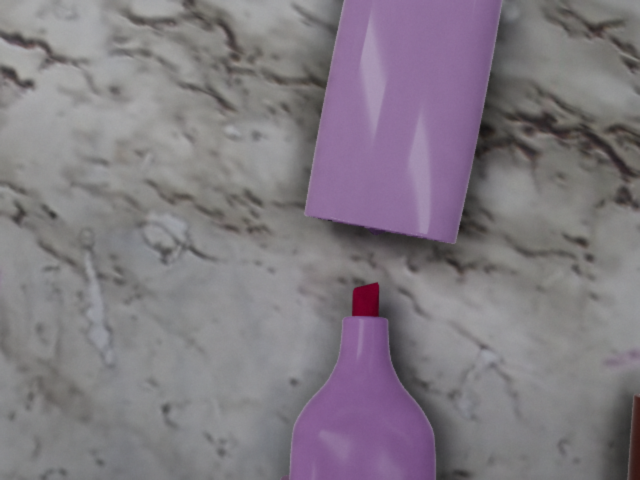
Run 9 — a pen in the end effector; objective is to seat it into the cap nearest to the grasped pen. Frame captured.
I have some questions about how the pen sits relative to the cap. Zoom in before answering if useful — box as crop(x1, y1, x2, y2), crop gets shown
crop(180, 100, 540, 460)
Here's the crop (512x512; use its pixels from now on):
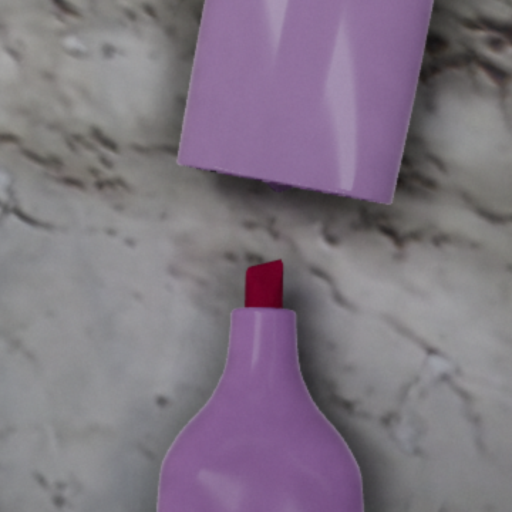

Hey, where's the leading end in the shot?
[264, 258]

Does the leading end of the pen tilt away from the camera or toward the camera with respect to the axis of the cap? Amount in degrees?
Away, 12°

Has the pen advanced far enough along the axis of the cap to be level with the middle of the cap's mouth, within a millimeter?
No

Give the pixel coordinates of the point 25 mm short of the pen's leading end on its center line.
[260, 490]

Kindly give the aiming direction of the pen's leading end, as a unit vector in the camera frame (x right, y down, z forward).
[0.03, -0.98, 0.20]

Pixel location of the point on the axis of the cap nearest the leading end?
[268, 260]

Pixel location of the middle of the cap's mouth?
[283, 184]

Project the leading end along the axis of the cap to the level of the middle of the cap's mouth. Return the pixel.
[279, 183]

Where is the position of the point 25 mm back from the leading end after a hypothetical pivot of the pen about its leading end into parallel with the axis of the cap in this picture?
[223, 476]
